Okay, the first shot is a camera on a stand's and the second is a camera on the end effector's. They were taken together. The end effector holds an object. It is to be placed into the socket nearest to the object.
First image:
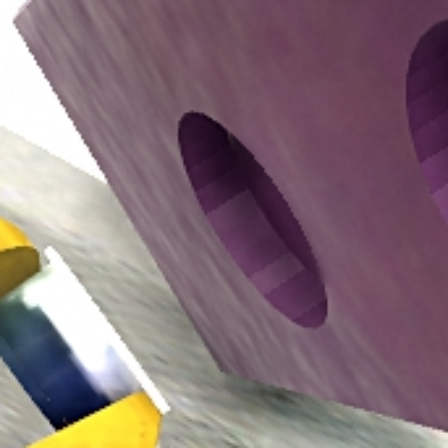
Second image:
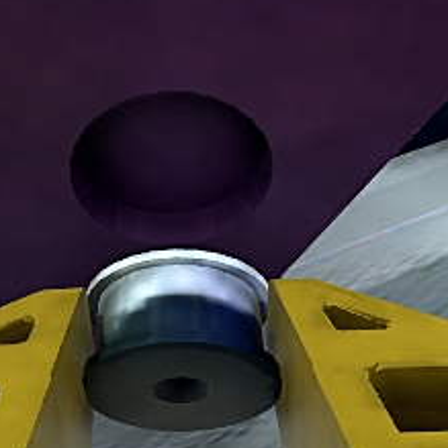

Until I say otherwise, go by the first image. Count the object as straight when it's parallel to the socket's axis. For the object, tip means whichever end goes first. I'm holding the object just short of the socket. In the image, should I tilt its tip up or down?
Down

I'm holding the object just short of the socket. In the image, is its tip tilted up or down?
Up

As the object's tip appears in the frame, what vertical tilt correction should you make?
Tip tilted down

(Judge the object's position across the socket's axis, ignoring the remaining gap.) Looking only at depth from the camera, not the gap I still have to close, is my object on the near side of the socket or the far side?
It's on the far side.

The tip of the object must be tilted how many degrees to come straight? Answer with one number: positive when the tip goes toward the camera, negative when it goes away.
-9°

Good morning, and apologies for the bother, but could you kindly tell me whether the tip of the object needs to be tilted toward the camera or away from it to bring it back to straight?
Away

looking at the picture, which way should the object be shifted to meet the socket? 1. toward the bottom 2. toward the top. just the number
2

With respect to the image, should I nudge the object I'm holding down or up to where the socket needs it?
up
